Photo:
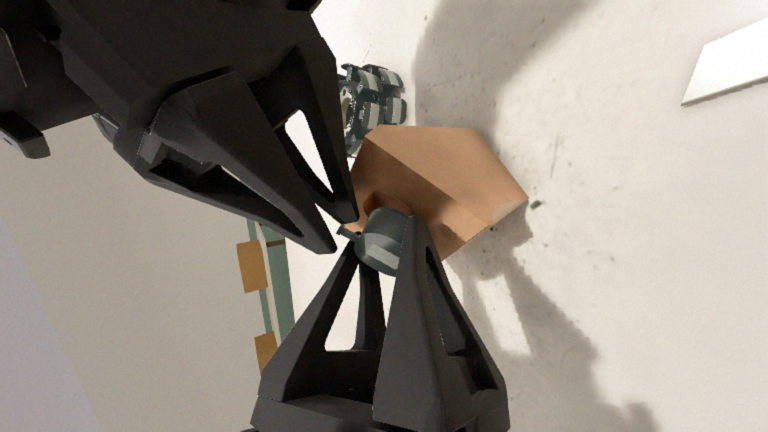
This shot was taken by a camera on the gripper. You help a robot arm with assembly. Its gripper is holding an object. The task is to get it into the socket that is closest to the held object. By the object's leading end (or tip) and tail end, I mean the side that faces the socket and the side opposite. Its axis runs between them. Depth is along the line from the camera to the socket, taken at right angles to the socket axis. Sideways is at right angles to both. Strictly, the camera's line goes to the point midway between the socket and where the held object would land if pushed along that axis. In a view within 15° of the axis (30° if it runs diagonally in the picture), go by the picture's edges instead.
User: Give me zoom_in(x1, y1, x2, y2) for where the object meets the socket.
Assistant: zoom_in(360, 170, 510, 320)
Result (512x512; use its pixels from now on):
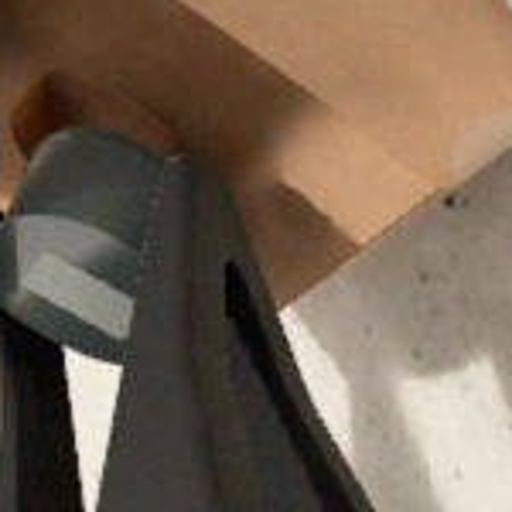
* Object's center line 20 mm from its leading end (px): (85, 294)
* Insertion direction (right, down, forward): [0.43, -0.59, 0.68]
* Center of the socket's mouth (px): (97, 152)
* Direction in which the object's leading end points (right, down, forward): [0.29, -0.64, 0.71]
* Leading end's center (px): (120, 202)
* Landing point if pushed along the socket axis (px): (139, 172)
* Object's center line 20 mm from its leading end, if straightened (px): (66, 288)
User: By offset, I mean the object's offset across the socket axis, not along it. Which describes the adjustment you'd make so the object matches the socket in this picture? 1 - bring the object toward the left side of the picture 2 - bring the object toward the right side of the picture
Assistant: 1
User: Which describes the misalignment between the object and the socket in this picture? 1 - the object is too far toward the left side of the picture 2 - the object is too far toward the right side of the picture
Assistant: 2
